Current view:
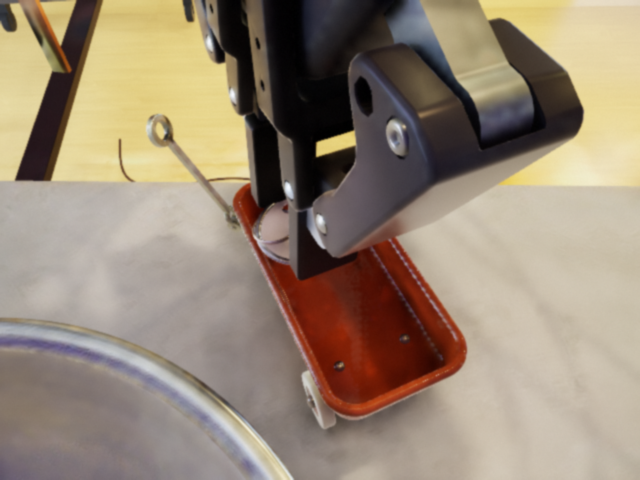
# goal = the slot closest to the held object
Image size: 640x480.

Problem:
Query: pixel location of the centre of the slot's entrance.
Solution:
[338, 264]

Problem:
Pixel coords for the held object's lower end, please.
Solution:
[299, 228]

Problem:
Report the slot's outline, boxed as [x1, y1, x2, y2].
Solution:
[234, 158, 469, 413]

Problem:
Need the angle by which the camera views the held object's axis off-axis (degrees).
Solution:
37

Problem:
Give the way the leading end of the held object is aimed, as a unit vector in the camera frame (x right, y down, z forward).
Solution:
[0.04, 0.57, 0.82]

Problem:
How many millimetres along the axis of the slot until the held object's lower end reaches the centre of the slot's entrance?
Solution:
11 mm

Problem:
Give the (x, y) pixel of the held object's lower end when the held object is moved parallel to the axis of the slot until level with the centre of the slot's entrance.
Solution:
[300, 247]

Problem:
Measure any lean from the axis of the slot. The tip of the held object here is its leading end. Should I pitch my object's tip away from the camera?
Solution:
No.

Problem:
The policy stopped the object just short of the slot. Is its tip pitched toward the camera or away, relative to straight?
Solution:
Its tip is pitched away from the camera.

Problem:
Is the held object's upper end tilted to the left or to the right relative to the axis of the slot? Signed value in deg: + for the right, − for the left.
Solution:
-2

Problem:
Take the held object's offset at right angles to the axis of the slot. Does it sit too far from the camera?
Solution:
Yes.

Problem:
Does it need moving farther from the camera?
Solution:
No.
